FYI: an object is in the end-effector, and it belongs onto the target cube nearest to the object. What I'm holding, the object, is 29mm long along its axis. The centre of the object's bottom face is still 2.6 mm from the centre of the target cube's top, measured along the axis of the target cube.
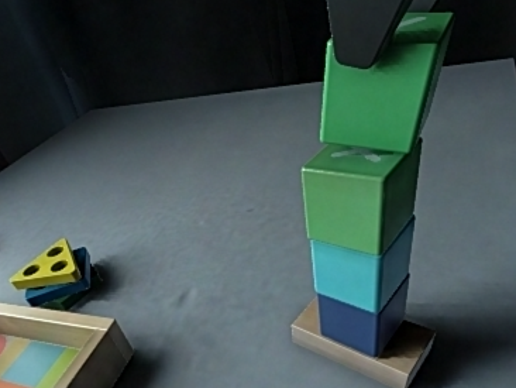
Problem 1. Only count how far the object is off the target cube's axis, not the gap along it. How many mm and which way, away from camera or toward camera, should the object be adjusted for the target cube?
10.2 mm toward the camera.

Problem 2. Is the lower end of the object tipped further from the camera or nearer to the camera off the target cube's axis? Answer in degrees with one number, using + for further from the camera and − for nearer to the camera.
2

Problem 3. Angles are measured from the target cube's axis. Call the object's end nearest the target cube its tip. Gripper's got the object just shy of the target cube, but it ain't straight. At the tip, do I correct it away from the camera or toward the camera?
Toward

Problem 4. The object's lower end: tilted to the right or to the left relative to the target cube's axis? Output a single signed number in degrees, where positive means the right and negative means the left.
-7

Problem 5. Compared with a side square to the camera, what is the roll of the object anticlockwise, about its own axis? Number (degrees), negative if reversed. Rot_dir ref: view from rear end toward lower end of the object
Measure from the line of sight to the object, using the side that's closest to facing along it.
-9

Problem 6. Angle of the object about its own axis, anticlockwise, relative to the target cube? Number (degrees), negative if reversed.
11

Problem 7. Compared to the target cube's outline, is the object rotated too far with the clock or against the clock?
against

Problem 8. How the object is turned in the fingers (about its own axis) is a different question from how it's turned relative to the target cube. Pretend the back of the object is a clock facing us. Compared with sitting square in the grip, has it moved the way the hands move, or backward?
It has moved backward, 11°.

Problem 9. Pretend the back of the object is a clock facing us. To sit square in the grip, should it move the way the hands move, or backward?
It should move the way the hands move, 11°.

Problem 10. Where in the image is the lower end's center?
(374, 129)

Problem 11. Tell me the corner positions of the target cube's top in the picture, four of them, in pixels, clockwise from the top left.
(298, 167), (341, 129), (425, 134), (385, 179)

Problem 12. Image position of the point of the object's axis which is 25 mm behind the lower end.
(389, 43)

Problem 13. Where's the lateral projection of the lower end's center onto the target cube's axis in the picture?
(361, 143)

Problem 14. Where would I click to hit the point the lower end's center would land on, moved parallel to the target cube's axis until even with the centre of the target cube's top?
(374, 136)
